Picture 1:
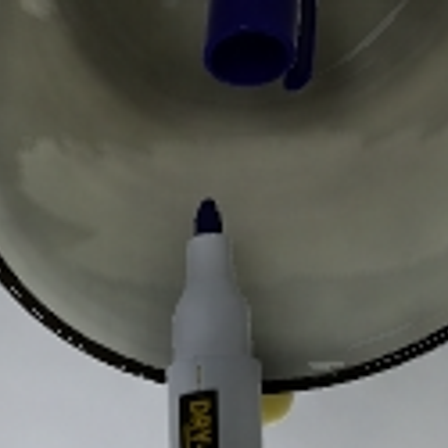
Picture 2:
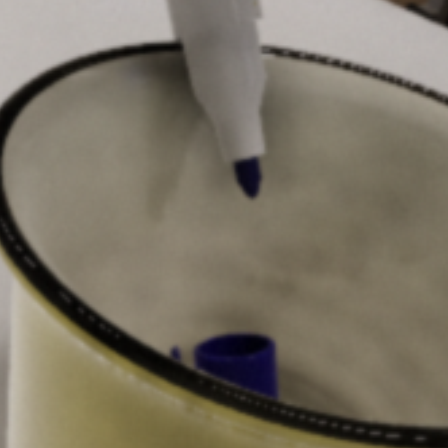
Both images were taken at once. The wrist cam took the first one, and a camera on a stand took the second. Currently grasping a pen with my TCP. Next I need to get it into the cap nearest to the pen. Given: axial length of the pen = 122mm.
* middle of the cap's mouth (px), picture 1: [248, 58]
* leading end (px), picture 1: [207, 198]
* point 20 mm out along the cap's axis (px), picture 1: [238, 170]
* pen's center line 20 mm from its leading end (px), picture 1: [211, 317]
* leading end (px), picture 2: [253, 198]
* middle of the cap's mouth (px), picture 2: [234, 345]
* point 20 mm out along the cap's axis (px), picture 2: [224, 240]
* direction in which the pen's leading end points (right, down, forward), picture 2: [0.22, 0.92, 0.33]
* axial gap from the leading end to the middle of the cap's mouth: 26.9 mm
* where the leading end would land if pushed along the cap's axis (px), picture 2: [264, 342]
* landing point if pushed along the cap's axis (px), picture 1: [221, 45]
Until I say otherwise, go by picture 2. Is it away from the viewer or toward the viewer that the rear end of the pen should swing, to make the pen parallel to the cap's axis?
away
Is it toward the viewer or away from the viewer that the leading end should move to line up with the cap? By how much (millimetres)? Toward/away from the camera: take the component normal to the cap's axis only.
0.5 mm toward
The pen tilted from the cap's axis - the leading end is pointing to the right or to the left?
right
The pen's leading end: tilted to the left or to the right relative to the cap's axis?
right
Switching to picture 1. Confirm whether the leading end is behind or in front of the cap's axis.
in front
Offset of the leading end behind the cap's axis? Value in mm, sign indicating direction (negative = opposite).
-3.2
